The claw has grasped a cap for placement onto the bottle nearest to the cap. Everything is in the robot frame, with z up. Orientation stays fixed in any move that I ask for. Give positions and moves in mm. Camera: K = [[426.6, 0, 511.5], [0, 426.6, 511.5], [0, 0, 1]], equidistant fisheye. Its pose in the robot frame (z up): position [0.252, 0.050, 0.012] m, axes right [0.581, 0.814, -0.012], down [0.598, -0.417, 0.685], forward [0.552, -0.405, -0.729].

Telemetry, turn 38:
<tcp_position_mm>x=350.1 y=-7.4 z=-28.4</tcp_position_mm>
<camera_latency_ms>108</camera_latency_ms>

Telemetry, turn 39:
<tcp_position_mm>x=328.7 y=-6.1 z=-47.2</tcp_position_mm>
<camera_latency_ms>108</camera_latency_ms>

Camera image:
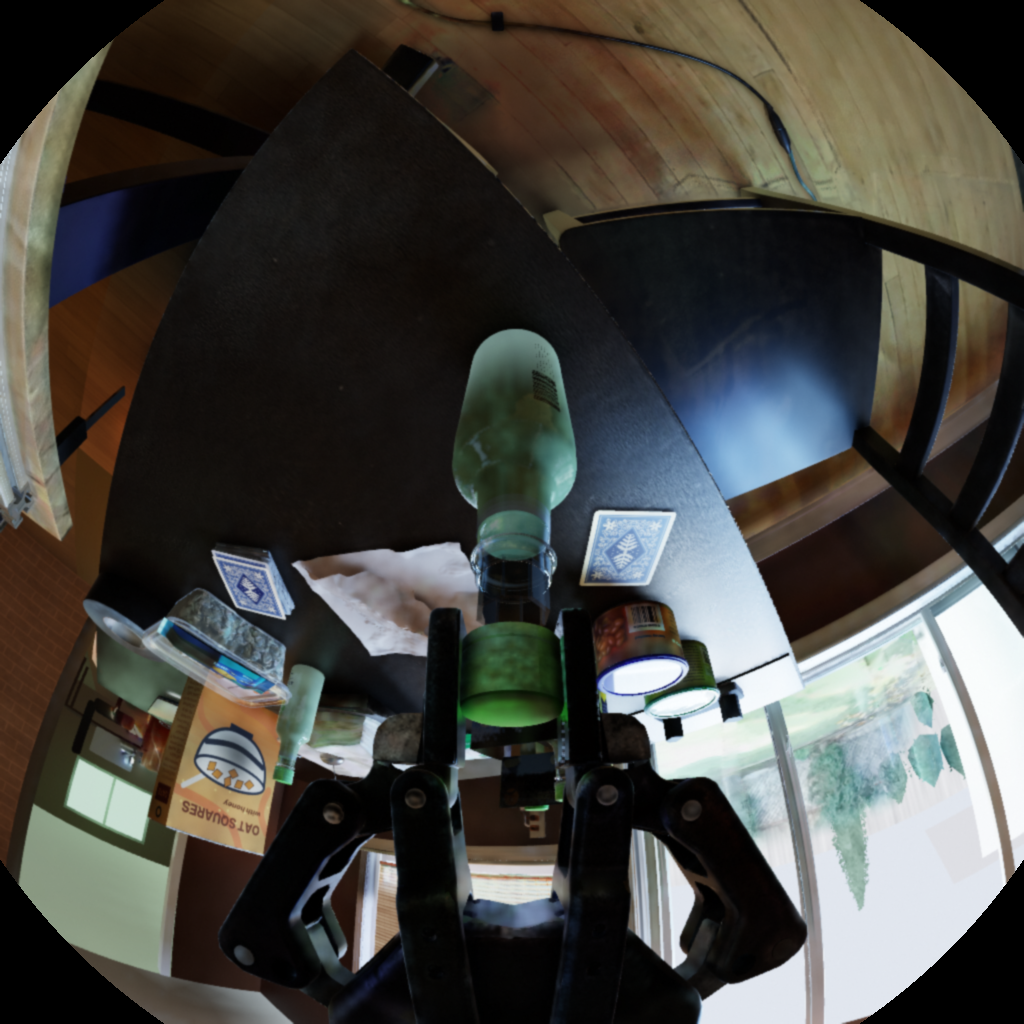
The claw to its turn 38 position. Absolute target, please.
x=350.1 y=-7.4 z=-28.4

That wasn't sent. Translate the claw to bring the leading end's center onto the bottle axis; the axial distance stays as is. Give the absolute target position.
x=328.8 y=-6.0 z=-47.2

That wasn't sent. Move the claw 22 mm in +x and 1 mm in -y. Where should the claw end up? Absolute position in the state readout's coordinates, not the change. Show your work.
Now at x=328.7 y=-6.1 z=-47.2
Move by x=22.0 y=-1.0 z=0.0
x: 328.7 + 22.0 = 350.7
y: -6.1 - 1.0 = -7.1
z: -47.2 + 0.0 = -47.2
Final answer: x=350.7 y=-7.1 z=-47.2
